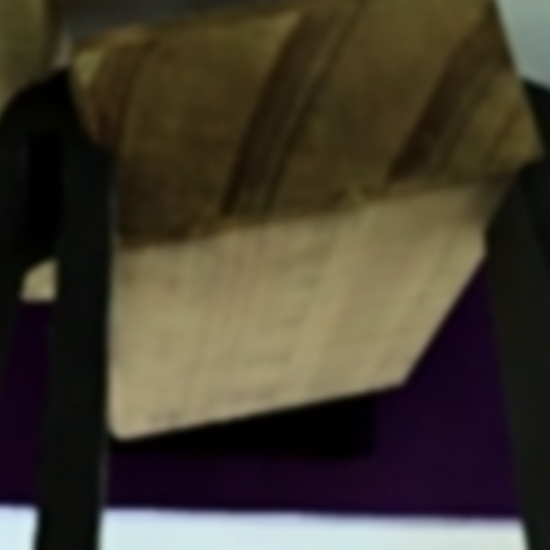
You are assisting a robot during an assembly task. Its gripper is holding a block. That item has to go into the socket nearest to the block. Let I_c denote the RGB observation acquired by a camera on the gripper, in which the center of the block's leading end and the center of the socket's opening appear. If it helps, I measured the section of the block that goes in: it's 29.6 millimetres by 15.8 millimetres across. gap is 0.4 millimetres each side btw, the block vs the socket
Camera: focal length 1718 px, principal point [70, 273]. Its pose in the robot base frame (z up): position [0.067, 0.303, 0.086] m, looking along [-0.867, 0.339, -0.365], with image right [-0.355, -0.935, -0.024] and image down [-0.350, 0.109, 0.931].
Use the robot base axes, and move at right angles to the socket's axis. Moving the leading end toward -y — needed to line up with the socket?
no

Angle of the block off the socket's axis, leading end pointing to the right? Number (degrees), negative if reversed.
1

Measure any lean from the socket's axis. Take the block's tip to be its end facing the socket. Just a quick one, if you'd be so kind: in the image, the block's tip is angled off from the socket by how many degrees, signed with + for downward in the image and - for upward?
+8°

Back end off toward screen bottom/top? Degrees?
Toward screen top, 8°

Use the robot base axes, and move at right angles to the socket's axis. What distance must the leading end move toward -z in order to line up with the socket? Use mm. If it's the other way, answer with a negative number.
-2.9

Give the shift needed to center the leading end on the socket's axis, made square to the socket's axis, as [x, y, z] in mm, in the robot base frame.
[-0.2, 1.2, 2.9]

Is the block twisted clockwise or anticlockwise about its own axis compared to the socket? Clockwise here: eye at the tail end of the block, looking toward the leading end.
anticlockwise

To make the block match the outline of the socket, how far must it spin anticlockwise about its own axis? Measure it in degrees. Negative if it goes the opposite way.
-12

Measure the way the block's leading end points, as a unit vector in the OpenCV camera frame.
[0.02, 0.31, 0.95]

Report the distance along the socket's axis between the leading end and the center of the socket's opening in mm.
Can't tell exactly from nearly end-on: about 0 to 13 mm. A side view would settle it.

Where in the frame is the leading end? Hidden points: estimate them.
[241, 338]

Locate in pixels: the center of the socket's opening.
[226, 373]

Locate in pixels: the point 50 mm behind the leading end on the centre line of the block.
[291, 150]

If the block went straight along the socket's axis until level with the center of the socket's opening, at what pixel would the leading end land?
[236, 345]

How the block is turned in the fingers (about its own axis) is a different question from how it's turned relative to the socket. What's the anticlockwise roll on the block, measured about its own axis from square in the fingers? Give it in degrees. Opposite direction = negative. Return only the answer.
13

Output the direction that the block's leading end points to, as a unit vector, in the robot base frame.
[-0.94, 0.33, -0.06]

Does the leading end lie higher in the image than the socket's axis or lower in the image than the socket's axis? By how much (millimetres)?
higher, 2.9 mm

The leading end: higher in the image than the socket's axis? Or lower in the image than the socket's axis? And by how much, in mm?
higher, 2.9 mm

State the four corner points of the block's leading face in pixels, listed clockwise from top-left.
[80, 292], [367, 237], [406, 385], [111, 443]

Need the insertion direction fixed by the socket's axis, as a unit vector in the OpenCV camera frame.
[0.00, 0.17, 0.99]
